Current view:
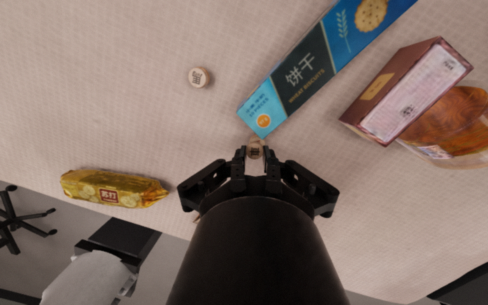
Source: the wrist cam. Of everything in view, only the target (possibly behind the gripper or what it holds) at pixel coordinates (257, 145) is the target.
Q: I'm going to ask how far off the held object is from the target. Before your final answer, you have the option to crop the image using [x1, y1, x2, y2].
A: [200, 100, 300, 200]
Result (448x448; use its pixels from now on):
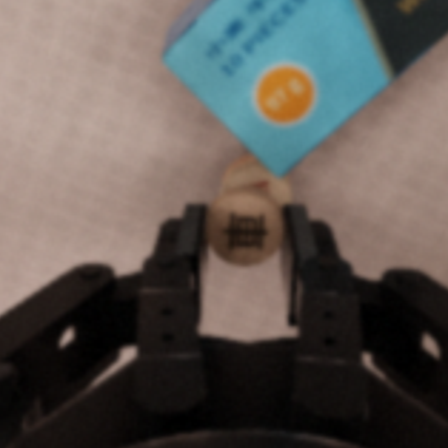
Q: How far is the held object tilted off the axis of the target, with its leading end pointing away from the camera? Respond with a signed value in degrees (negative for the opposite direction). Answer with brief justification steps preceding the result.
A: If it were straight, the held object would be seen about 22° from end-on
It's seen about 21° from end-on
Its back end leans 22 - 21 = 1° towards the camera, so its leading end points away from the camera
=> 1
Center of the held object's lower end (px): (244,219)
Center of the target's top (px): (256,202)
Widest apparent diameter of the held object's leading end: 76 px
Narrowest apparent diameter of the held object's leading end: 70 px
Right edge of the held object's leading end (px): (282,219)
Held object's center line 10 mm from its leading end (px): (244,231)
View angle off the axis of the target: 21°
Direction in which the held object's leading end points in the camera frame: [0.06, -0.37, 0.93]
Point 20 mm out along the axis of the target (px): (256,224)
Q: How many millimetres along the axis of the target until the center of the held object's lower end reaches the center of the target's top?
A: Can't tell exactly from this far: roughly 0 to 23 mm. A closer look would settle it.
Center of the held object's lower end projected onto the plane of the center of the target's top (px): (245,201)
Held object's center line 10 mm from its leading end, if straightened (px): (244,232)
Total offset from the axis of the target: 3.8 mm
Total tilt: 2°
